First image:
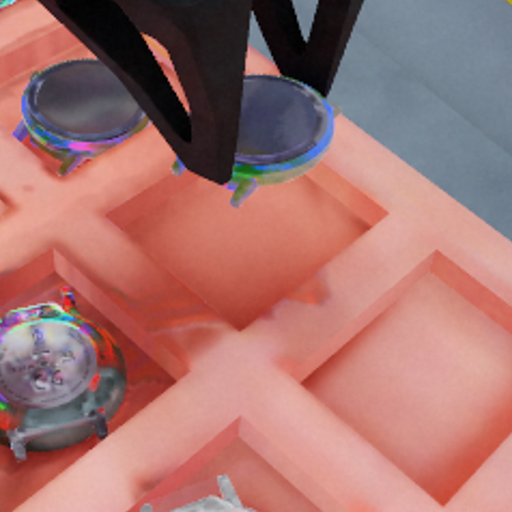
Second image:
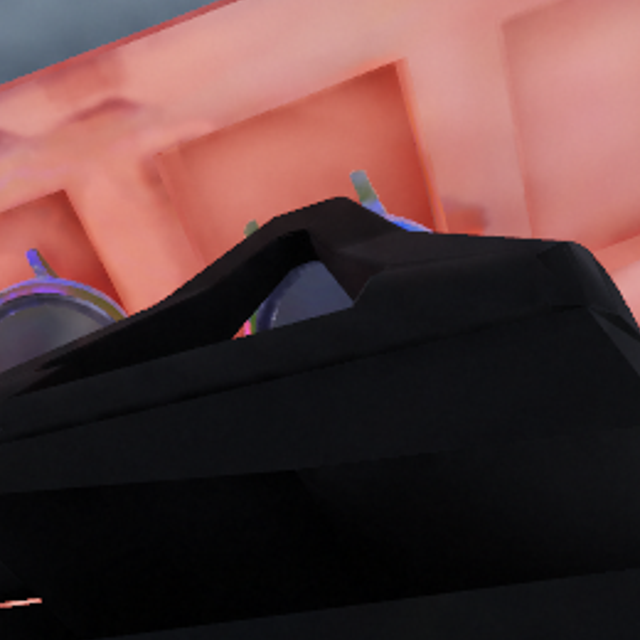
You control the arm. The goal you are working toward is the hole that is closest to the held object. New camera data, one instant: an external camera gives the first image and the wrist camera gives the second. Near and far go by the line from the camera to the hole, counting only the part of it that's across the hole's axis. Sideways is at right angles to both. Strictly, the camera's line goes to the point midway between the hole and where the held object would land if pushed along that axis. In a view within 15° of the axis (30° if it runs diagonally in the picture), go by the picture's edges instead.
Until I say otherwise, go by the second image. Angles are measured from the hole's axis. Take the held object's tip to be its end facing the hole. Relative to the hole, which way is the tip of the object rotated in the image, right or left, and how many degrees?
Right, 7 degrees
